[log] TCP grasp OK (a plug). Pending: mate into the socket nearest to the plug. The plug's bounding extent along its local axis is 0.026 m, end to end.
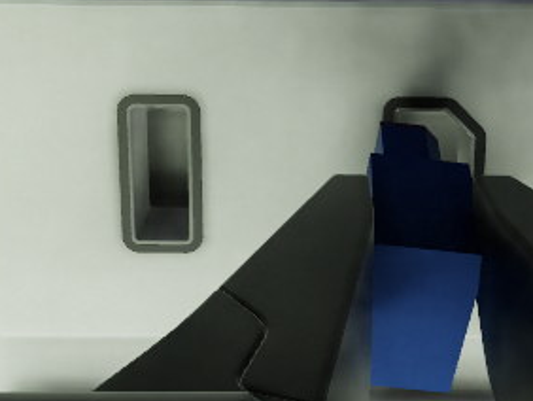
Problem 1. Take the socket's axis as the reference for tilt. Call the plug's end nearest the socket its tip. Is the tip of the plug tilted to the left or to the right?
The tip is tilted to the right.
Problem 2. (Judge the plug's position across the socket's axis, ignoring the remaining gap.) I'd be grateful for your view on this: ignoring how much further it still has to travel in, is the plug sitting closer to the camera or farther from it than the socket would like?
closer
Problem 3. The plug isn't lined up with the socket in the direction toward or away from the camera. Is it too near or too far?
Too near
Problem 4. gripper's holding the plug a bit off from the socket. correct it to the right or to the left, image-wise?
to the right
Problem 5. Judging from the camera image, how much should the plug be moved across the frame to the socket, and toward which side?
4.1 mm toward the right
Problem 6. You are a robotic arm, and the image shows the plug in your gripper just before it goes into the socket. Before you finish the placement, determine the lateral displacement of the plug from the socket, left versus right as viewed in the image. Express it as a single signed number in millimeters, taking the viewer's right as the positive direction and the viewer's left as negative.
-4.1 mm
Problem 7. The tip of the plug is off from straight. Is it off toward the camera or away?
toward
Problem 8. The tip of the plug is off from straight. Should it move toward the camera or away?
away
